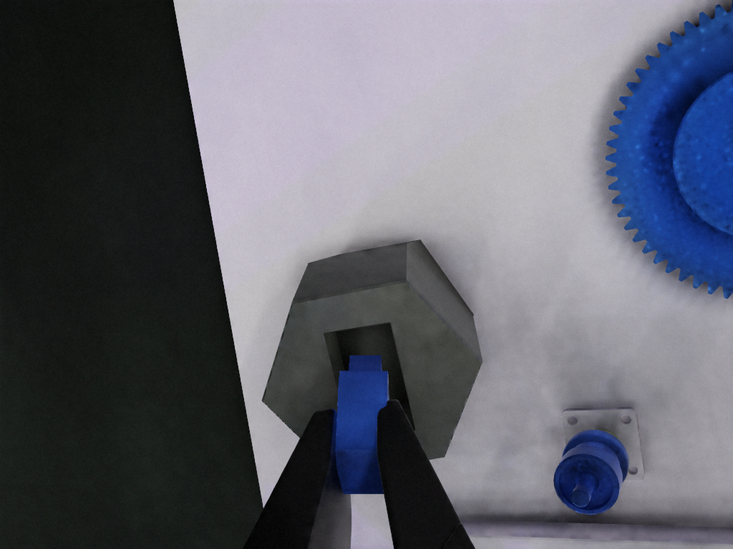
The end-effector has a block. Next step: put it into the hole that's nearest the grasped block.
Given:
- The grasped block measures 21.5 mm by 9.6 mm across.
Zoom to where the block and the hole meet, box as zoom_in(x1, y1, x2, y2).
zoom_in(260, 230, 510, 480)
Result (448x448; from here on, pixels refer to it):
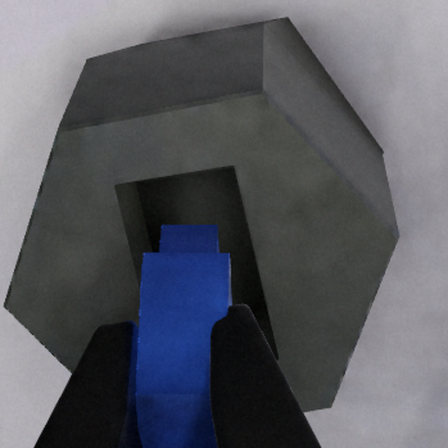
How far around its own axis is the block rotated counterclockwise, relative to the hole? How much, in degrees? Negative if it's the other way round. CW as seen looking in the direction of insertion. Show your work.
Across its leading end, its midline runs from (165,294) to (221,293)
Matched to the hole, that would run from (166,298) to (220,289)
So it's rolled about 10° clockwise
So: -10
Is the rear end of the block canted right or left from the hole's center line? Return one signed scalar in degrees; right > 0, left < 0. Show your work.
Leading end at (193,293)
20 mm back along its center line: (186,396)
If it were straight, that would be at (183,379)
The difference has a component of 4.9 px right
At about 9.6 px/mm, that's 4.9 / 9.6 = 0.5 mm
Its rear end leans asin(0.5 / 20) = 1° that way, so its leading end points left
So: +1
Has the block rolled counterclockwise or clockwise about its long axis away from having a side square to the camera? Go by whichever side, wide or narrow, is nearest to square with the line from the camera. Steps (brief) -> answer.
Across its leading end, its midline runs from (165,294) to (221,293)
Square to the camera, that would run from (165,292) to (221,295)
So it's rolled about 6° counterclockwise
So: counterclockwise
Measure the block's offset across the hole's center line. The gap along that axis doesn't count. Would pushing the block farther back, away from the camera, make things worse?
No
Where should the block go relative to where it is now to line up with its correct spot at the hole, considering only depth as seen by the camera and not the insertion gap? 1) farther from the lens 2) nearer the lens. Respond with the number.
1
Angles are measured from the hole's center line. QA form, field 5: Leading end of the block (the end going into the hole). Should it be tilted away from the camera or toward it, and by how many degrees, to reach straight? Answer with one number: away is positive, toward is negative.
6°
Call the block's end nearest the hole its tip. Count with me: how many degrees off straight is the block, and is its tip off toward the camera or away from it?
6 degrees, toward the camera.
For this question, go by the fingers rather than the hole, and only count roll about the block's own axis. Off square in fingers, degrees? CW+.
+9°
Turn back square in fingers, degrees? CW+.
-9°
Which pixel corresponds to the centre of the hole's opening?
(197,273)
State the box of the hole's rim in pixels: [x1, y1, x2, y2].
[113, 162, 279, 379]
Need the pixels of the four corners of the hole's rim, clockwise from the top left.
(113,184), (235,162), (279,360), (162,379)
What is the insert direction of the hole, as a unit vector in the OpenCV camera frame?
[0.05, -0.30, 0.95]
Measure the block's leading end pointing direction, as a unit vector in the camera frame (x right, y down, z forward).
[0.04, -0.40, 0.92]
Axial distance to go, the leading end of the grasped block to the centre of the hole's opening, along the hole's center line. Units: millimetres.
8.8 mm
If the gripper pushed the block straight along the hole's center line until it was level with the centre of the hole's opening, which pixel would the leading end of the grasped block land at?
(196,262)
